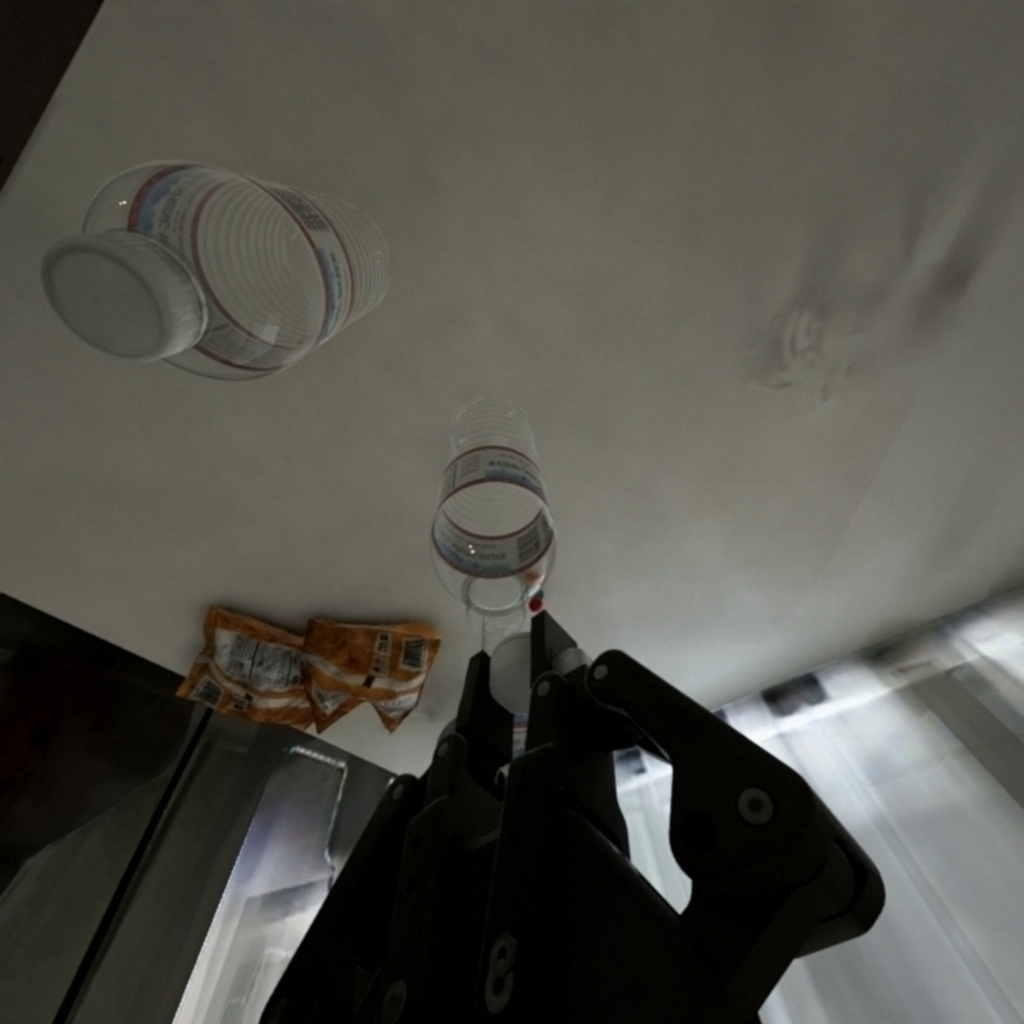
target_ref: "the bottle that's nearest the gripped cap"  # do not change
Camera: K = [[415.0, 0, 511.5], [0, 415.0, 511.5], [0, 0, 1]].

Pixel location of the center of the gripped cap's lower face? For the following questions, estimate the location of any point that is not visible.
[525, 660]
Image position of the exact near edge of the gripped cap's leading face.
[524, 631]
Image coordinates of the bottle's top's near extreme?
[493, 568]
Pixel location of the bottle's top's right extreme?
[529, 591]
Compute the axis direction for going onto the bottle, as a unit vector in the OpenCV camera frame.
[-0.05, -0.56, 0.83]
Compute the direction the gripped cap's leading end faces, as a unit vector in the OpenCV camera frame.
[0.01, -0.39, 0.92]
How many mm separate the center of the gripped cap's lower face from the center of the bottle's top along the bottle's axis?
26 mm
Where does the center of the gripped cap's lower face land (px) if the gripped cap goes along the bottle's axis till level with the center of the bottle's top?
[521, 611]
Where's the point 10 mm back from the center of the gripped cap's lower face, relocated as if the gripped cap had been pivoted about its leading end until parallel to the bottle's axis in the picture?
[527, 682]
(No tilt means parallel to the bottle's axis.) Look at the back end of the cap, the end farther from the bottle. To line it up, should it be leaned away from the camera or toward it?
Away
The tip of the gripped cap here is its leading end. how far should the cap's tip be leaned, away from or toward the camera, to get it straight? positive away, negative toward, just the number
-11.1°
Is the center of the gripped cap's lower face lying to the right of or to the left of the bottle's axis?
right
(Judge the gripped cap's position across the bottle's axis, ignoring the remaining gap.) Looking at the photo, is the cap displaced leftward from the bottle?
No
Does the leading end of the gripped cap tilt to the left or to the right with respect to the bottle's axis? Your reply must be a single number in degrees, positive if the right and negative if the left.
3.0
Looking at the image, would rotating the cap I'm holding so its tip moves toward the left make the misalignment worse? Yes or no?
No
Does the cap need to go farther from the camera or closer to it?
Closer to the camera, by 12 mm.
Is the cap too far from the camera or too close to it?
Too far from the camera, by 12 mm.
